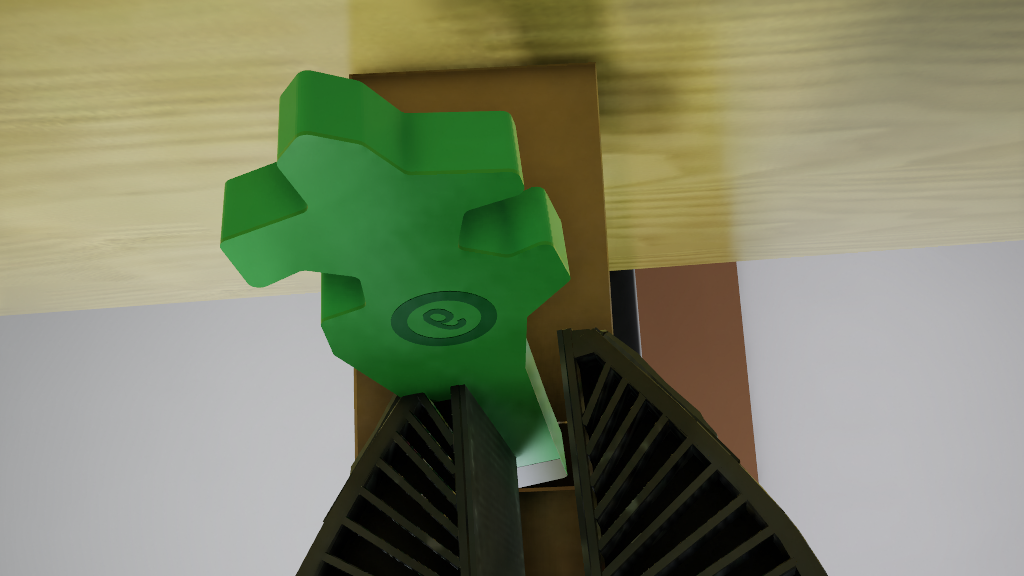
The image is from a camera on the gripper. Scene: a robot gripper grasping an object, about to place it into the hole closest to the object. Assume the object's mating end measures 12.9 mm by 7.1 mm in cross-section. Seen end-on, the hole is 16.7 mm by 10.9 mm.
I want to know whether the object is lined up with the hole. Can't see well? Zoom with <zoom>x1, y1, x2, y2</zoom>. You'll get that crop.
<zoom>360, 246, 690, 576</zoom>
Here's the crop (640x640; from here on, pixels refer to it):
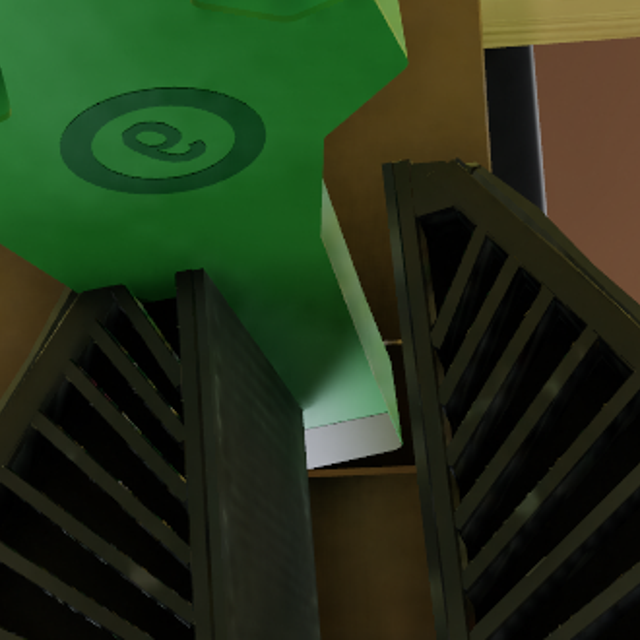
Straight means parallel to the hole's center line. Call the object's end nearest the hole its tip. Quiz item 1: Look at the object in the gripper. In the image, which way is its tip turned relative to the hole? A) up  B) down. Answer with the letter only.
B
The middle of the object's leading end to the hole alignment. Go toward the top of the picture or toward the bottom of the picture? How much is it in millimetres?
Up, 1 mm
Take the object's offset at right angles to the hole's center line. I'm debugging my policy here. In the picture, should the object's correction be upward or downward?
Upward
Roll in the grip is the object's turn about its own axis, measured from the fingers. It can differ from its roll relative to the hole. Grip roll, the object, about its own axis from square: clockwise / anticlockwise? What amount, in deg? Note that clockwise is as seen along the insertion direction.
Anticlockwise, 2 deg
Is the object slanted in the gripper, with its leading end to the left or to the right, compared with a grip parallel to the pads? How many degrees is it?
Left, 2 deg
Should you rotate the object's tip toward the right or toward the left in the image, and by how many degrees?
Toward the left, 10°
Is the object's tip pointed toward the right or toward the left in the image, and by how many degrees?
Toward the right, 10°
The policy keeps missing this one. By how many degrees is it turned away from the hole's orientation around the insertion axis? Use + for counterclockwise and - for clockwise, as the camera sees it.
6°
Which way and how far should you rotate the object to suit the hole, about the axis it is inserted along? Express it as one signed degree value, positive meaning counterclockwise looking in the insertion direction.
-6°
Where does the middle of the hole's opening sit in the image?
[340, 408]
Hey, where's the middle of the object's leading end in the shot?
[318, 427]
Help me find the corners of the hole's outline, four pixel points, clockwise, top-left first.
[238, 347], [437, 338], [444, 471], [243, 480]
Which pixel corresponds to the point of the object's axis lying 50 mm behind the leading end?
[158, 124]
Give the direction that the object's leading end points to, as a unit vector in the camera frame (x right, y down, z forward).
[0.20, 0.51, 0.84]
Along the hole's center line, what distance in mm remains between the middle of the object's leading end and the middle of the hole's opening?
Unclear from nearly end-on: about 0 to 8 mm. A side view would settle it.
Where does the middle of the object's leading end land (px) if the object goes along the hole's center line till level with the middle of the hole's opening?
[318, 426]
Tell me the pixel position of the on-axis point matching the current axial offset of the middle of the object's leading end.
[341, 409]
